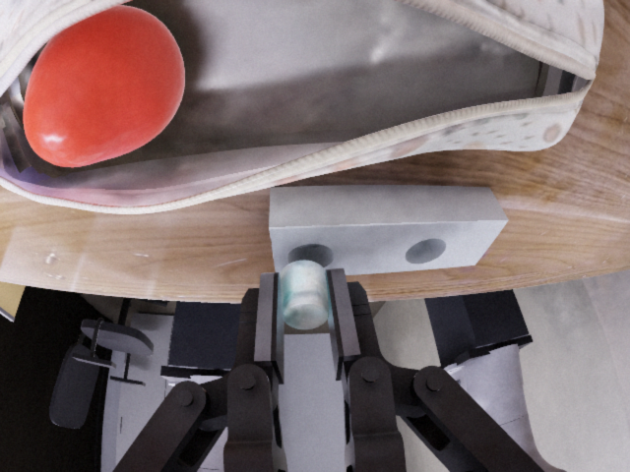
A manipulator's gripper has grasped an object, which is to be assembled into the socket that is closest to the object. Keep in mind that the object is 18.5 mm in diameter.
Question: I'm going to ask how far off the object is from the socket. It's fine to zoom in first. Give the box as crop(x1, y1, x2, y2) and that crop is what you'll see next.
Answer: crop(230, 220, 380, 370)
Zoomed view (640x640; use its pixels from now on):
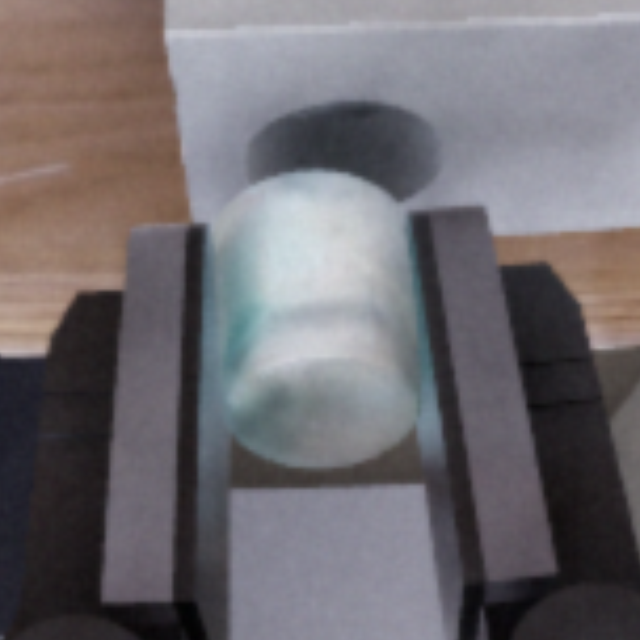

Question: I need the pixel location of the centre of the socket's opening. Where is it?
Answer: (344, 161)

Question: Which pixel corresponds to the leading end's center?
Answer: (311, 244)

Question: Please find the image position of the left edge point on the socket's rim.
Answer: (243, 168)

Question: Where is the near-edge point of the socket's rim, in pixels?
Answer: (341, 101)

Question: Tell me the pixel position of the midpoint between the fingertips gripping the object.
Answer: (316, 338)

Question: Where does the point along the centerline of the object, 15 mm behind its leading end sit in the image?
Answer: (320, 371)

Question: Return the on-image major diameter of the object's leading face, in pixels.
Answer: 199 px

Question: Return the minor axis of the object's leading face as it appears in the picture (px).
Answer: 138 px

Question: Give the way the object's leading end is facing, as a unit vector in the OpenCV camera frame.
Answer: [-0.08, -0.61, 0.79]

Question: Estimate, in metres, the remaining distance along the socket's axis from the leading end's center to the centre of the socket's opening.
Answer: 0.0095 m

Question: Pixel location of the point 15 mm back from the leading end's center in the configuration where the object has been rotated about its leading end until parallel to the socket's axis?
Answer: (320, 392)

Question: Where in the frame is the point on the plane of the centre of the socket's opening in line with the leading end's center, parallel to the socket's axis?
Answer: (306, 159)

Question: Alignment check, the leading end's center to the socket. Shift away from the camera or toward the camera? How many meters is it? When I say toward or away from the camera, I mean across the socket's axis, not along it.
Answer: Away, 0.0010 m

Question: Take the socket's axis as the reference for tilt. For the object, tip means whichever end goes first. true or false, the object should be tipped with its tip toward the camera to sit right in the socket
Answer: true

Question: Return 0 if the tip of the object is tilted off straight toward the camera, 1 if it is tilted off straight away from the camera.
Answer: 1

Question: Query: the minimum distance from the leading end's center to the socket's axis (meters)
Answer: 0.0038 m
